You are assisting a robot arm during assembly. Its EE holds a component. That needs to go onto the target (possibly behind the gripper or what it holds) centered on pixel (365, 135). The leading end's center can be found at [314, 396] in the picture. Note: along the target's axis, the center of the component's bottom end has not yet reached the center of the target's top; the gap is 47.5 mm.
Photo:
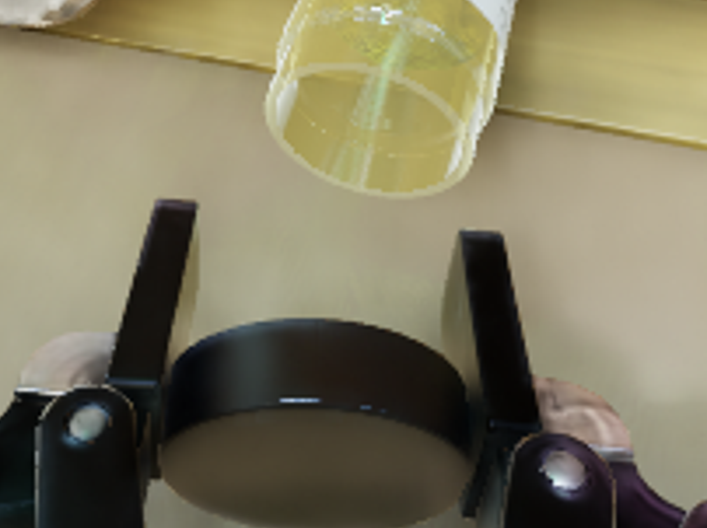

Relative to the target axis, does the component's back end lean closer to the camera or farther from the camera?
closer
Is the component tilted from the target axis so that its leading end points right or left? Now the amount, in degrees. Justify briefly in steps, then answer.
Leading end at [314, 396]
10 mm back along its center line: [313, 464]
If it were straight, that would be at [294, 463]
The difference has a component of 18.1 px right
At about 7.24 px/mm, that's 18.1 / 7.24 = 2.5 mm
Its back end leans asin(2.5 / 10) = 14° that way, so its leading end points left
So: left, 14°
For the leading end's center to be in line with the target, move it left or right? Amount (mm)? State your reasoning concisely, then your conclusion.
Leading end at [314, 396], target at [365, 135]
Gap along the axis ≈ 47.5 mm
Pushed straight on, it lands at [387, 146]
Its miss has a component of 25.1 px right
Scale that way ≈ 5.57 px/mm
Offset = 25.1 / 5.57 = 4.5 mm
So: left, 4.5 mm
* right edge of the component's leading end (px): [460, 412]
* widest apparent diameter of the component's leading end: 300 px
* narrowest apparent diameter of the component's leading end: 142 px
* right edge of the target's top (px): [470, 167]
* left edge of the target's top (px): [264, 103]
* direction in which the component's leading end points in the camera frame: [0.06, -0.69, 0.72]
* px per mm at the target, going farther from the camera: 3.2
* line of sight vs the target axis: 54°
